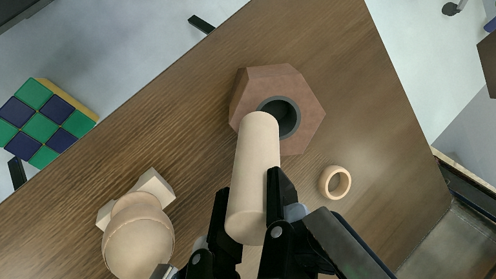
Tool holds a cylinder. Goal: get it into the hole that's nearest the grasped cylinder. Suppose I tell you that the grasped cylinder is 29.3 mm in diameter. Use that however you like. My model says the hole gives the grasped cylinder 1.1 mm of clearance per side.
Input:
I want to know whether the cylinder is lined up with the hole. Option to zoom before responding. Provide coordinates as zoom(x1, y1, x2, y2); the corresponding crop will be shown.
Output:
zoom(120, 20, 350, 250)
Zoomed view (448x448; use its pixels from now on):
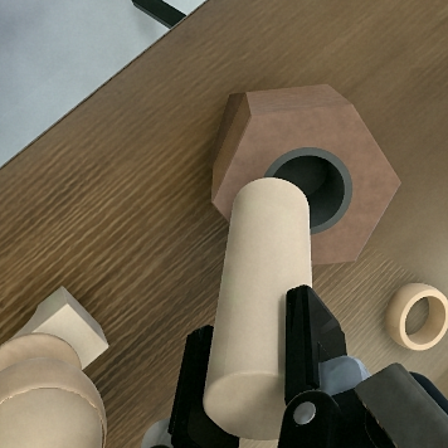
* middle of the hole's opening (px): (306, 192)
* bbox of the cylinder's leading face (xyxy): [232, 176, 308, 238]
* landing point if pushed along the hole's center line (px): (267, 196)
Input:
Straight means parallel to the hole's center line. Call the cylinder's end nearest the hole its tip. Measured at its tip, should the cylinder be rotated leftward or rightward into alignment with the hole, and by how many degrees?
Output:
Leftward, 10°
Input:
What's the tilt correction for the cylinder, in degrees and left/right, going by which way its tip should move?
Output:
10° left
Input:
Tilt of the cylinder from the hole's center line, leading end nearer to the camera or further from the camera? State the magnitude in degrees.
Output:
12 deg nearer
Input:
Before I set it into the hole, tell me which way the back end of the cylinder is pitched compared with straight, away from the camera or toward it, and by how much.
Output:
Away from the camera by 12°
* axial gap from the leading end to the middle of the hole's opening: 15.2 mm
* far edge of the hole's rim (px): (316, 226)
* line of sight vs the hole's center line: 21 deg
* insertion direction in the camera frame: [-0.04, -0.39, 0.92]
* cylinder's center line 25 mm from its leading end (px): (268, 249)
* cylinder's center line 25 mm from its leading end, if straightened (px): (276, 234)
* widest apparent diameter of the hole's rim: 77 px
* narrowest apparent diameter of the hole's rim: 71 px
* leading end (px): (270, 209)
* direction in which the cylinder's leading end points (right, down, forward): [0.06, -0.60, 0.79]
